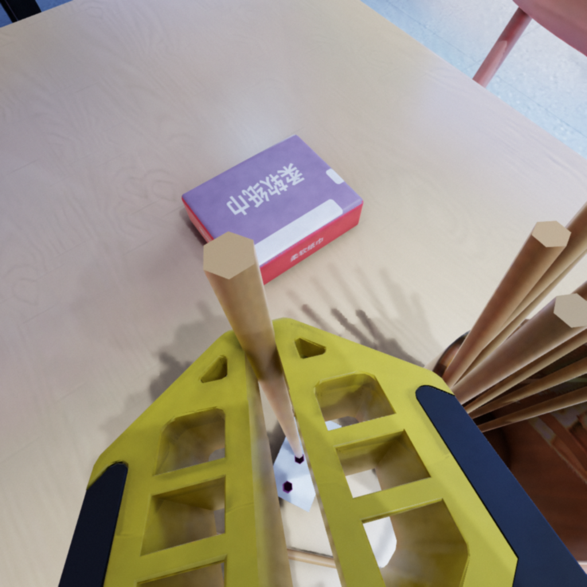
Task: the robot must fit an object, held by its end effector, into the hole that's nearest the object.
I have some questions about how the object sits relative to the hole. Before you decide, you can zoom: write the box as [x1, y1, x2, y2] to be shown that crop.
[220, 420, 320, 520]
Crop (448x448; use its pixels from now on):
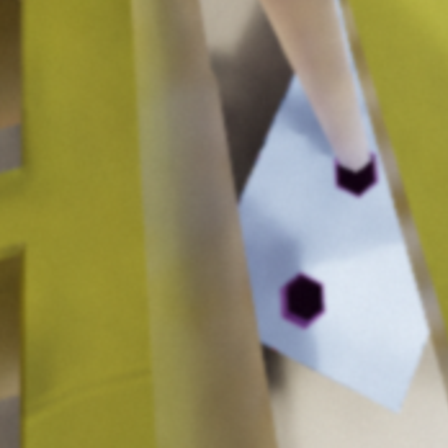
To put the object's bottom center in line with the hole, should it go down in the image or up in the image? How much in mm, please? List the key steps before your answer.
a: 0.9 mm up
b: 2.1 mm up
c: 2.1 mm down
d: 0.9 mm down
Bottom at (354, 154), hole at (356, 170)
Gap along the axis ≈ 2.2 mm
Pushed straight in, it lands at (354, 154)
Its miss has a component of 15.9 px up in the image
Scale that way ≈ 7.57 px/mm
Offset = 15.9 / 7.57 = 2.1 mm
Final answer: c
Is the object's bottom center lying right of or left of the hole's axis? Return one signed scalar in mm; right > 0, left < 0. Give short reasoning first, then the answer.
Bottom at (354, 154), hole at (356, 170)
Gap along the axis ≈ 2.2 mm
Pushed straight in, it lands at (354, 154)
Its miss has a component of 1.6 px left
Scale that way ≈ 6.98 px/mm
Offset = 1.6 / 6.98 = 0.2 mm
Final answer: -0.2
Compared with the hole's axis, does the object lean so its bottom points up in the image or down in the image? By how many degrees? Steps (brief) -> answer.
Bottom at (354, 154)
50 mm back along its center line: (336, 103)
If it were straight, that would be at (356, 134)
The difference has a component of 31.0 px up in the image
At about 9.21 px/mm, that's 31.0 / 9.21 = 3.4 mm
Its top leans asin(3.4 / 50) = 4° that way, so its bottom points down in the image
Final answer: Down, 4°
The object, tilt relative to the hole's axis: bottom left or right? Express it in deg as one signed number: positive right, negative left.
3
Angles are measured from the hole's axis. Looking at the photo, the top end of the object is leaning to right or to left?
left
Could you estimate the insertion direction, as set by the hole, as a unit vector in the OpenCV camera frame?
[0.01, 0.42, 0.91]
